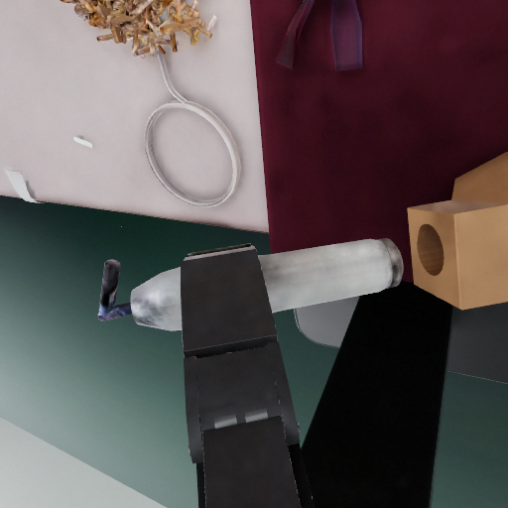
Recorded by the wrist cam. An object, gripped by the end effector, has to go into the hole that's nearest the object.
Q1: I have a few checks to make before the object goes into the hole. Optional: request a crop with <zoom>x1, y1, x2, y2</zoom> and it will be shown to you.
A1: <zoom>218, 140, 508, 430</zoom>
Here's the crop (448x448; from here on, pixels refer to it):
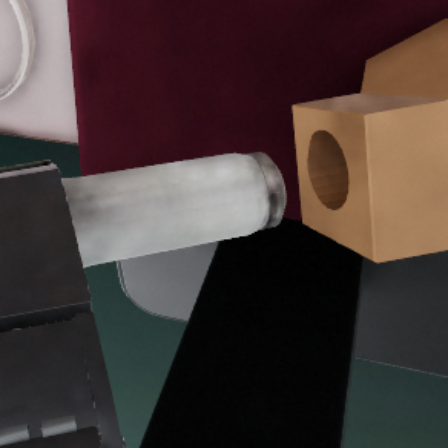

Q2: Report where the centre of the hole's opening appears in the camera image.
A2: (326, 170)

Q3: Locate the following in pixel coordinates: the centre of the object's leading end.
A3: (274, 187)

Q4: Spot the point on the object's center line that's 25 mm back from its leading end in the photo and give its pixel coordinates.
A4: (194, 201)

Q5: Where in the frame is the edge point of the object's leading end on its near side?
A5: (288, 185)

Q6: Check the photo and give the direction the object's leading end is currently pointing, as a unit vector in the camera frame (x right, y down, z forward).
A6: [0.98, -0.17, 0.05]

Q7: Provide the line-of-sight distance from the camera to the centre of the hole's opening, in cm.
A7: 21.2 cm

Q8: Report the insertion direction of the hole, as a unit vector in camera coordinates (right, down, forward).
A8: [0.98, -0.17, 0.04]

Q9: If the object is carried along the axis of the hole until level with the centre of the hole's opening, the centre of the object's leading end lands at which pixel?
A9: (340, 176)

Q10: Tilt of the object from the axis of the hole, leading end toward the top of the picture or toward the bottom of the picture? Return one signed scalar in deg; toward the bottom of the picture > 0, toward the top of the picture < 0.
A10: 0.1

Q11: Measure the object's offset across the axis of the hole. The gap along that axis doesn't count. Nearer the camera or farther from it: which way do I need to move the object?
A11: Farther from it.

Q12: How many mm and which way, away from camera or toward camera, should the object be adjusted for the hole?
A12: 8 mm away from the camera.
